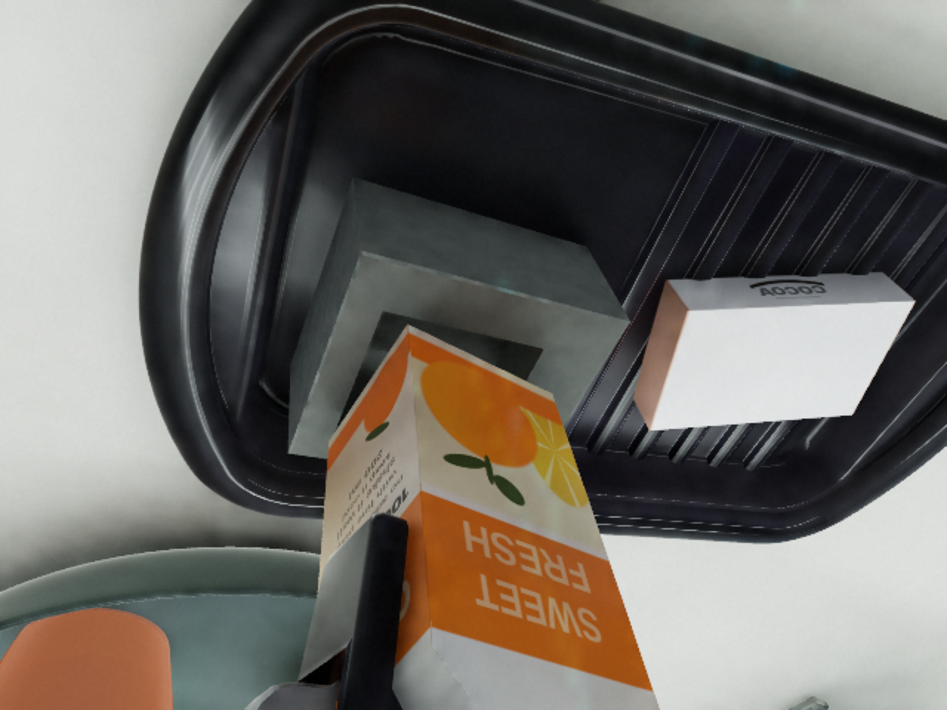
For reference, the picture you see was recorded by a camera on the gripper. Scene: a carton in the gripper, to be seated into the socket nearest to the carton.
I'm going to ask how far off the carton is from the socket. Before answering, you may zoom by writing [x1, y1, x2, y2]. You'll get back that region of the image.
[110, 120, 700, 710]
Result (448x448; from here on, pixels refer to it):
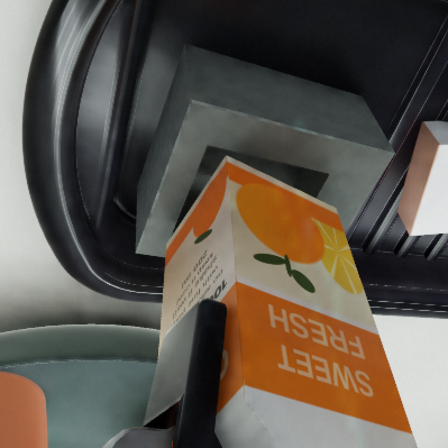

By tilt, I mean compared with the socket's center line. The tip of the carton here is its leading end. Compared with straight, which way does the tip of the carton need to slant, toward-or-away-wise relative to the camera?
Toward the camera

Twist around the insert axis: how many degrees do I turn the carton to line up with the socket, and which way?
11°, counterclockwise

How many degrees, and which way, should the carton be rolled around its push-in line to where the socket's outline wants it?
11° counterclockwise.

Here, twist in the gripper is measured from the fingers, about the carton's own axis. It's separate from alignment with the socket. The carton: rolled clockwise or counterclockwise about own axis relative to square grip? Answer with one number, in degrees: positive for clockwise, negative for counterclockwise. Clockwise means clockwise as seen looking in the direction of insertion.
1
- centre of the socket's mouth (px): (248, 206)
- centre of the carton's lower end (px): (251, 226)
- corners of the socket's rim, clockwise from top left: (207, 145), (330, 173), (282, 256), (169, 238)
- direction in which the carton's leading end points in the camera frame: [-0.12, -0.56, 0.82]
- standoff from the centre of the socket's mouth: 8.3 mm
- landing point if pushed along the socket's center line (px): (247, 208)
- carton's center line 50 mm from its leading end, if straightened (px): (281, 371)
